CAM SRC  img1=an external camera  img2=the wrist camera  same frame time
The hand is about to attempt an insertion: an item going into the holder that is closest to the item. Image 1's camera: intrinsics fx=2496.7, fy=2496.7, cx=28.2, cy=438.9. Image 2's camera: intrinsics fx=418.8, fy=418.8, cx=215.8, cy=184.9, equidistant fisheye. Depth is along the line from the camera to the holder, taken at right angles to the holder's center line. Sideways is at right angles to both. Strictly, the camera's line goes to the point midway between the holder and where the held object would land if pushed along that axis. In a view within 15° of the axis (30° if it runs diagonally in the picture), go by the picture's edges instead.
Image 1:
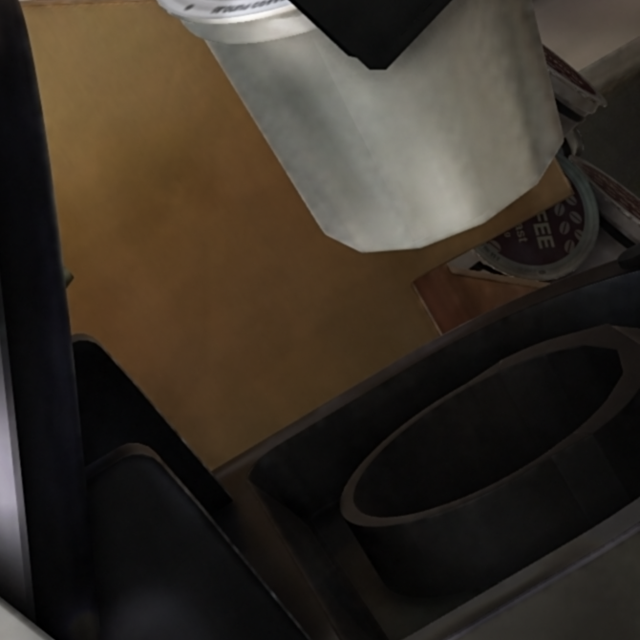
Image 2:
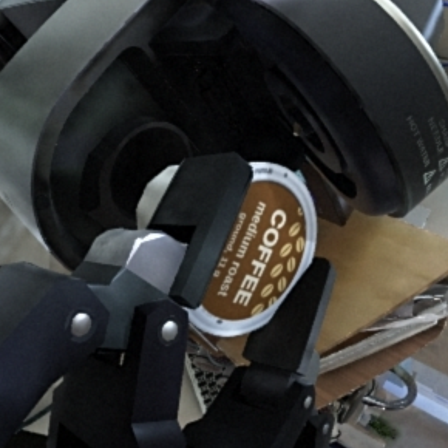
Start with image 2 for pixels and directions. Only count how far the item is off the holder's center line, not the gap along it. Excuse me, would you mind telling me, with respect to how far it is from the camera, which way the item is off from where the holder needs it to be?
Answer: Too near the camera
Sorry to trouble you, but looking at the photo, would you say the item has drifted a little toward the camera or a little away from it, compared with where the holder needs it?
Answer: toward
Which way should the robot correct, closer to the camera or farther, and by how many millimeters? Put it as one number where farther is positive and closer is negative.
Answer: +15 mm
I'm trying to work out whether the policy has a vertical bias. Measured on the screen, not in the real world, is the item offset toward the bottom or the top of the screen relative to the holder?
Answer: Bottom
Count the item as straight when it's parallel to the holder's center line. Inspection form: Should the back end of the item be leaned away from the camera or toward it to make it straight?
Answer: The back end should be leaned 15.1° away from the camera.
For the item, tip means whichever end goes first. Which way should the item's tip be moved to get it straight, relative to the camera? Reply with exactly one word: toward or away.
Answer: toward
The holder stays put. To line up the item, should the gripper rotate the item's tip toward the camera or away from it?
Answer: Rotate the tip 15.1° toward the camera.
